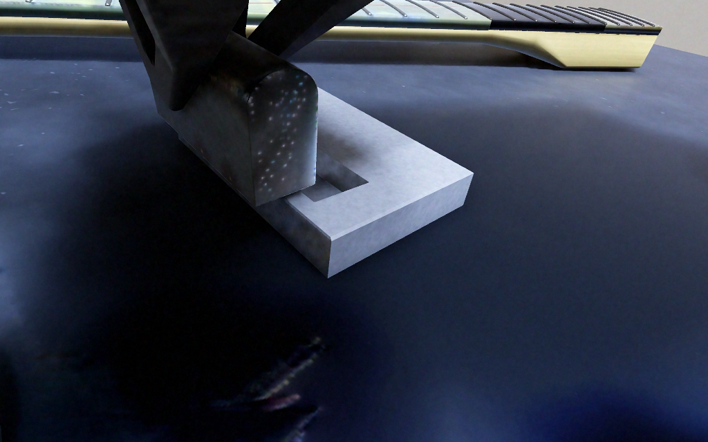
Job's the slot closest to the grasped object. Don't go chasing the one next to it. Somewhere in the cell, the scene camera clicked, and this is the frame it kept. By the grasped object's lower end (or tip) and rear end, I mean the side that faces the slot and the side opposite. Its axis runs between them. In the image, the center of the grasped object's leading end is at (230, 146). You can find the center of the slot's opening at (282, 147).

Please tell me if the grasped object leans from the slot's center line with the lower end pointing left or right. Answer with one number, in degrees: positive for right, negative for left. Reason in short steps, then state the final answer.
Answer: Lower end at (230, 146)
20 mm back along its center line: (222, 86)
If it were straight, that would be at (225, 85)
The difference has a component of 2.3 px left
At about 3.6 px/mm, that's 2.3 / 3.6 = 0.6 mm
Its rear end leans asin(0.6 / 20) = 2° that way, so its lower end points right
Final answer: 2
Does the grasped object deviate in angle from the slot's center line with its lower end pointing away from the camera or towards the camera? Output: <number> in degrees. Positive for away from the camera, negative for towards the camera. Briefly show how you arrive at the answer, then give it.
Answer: If it were straight, the grasped object would be seen about 62° from end-on
It's seen about 59° from end-on
Its rear end leans 62 - 59 = 3° towards the camera, so its lower end points away from the camera
Final answer: 3
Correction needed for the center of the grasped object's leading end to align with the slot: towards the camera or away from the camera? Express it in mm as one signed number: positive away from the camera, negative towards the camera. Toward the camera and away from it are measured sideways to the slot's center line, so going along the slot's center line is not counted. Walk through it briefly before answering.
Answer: Lower end at (230, 146), slot at (282, 147)
Gap along the axis ≈ 2.6 mm
Pushed straight in, it lands at (230, 153)
Its miss has a component of 6.9 px towards the camera
Scale that way ≈ 1.46 px/mm
Offset = 6.9 / 1.46 = 4.7 mm
Final answer: 4.7
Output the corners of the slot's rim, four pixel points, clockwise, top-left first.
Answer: (208, 117), (257, 106), (369, 182), (315, 203)
